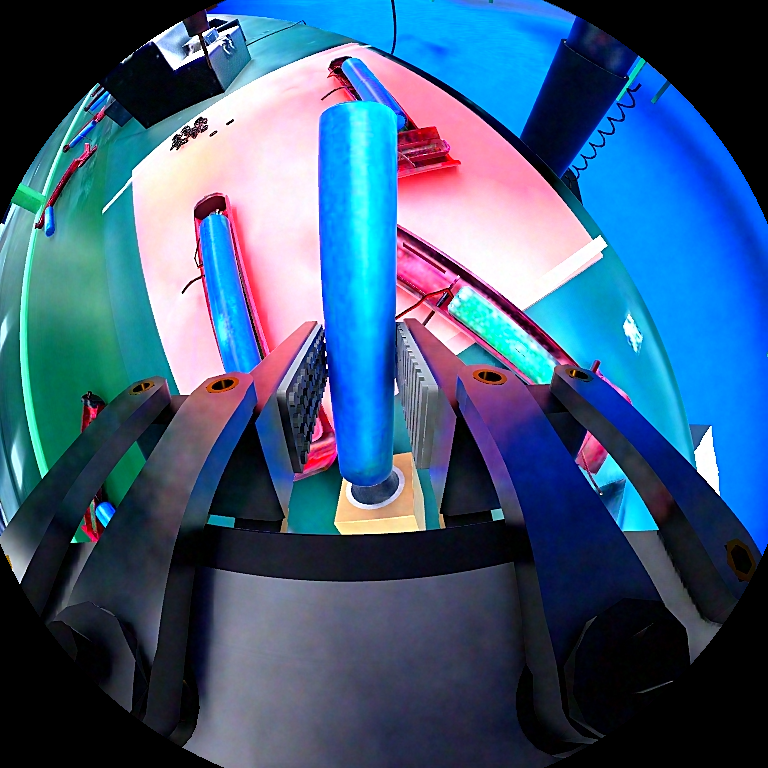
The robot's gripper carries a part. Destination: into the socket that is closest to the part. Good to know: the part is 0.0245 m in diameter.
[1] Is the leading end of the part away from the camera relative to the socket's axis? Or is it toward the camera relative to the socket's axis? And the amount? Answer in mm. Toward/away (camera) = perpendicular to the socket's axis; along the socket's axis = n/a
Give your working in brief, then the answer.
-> Leading end at x=366, y=469, socket at x=374, y=484
Gap along the axis ≈ 15.8 mm
Pushed straight in, it lands at x=375, y=490
Its miss has a component of 5.4 px toward the camera
Scale that way ≈ 1.42 px/mm
Offset = 5.4 / 1.42 = 3.8 mm
So: toward, 3.8 mm
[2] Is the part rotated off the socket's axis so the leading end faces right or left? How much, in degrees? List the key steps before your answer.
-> Leading end at x=366, y=469
50 mm back along its center line: x=361, y=373
If it were straight, that would be at x=329, y=376
The difference has a component of 31.3 px right
At about 2.68 px/mm, that's 31.3 / 2.68 = 11.7 mm
Its rear end leans asin(11.7 / 50) = 14° that way, so its leading end points left
So: left, 14°
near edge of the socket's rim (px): x=382, y=502
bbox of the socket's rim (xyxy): [350, 466, 399, 504]
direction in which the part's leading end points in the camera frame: [0.00, 0.88, 0.48]
